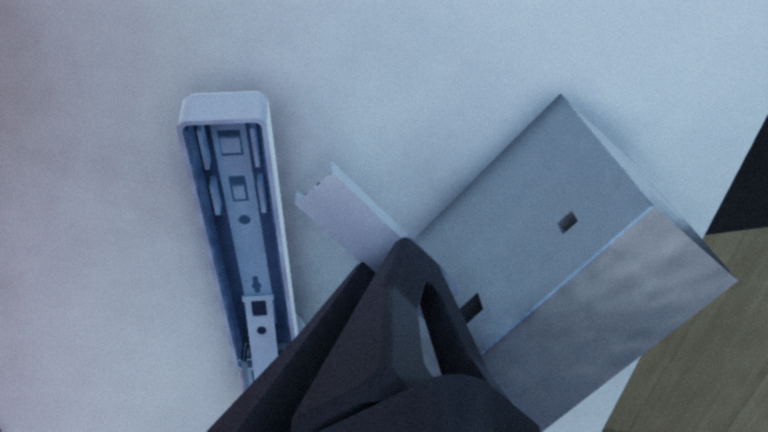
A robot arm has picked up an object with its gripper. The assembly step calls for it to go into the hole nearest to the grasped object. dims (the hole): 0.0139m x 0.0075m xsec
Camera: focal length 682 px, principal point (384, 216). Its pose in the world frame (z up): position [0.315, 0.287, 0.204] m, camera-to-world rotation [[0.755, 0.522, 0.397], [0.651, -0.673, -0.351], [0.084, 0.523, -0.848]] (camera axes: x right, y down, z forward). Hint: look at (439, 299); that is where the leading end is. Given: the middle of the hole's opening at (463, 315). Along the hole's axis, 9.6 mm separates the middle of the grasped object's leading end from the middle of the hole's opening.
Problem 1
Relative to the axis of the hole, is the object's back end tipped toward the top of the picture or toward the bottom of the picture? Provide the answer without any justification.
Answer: Up
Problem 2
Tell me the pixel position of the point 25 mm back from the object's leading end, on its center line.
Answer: (381, 245)
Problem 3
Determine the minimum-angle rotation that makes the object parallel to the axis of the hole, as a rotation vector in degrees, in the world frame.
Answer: [0, 1, 8]
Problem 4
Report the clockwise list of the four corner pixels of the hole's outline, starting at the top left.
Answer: (444, 322), (477, 292), (483, 309), (449, 339)
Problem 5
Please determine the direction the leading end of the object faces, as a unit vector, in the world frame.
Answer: [0.99, -0.15, 0.02]
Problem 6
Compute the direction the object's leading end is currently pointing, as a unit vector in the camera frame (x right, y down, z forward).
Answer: [0.65, 0.63, 0.42]
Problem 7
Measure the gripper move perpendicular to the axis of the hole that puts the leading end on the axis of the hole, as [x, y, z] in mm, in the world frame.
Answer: [0.0, -0.1, 0.1]
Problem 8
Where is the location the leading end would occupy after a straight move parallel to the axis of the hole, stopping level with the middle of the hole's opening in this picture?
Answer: (463, 315)
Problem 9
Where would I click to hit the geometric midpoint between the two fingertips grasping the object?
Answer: (397, 264)
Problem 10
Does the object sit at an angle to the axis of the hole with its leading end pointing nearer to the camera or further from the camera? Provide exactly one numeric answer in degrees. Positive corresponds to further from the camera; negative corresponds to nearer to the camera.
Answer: 3
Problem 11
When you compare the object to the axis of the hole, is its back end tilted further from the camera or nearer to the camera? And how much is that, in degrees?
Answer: 3° nearer
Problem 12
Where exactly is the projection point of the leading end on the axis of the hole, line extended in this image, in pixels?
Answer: (439, 300)
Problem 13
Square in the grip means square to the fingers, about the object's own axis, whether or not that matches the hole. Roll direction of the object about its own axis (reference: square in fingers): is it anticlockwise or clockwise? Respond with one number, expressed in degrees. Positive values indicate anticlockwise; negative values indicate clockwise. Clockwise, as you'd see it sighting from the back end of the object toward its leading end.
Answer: 12
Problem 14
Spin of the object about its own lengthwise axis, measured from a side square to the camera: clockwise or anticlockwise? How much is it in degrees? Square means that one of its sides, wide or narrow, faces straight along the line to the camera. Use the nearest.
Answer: 20° clockwise
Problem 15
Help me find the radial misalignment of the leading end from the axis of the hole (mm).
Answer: 0.2
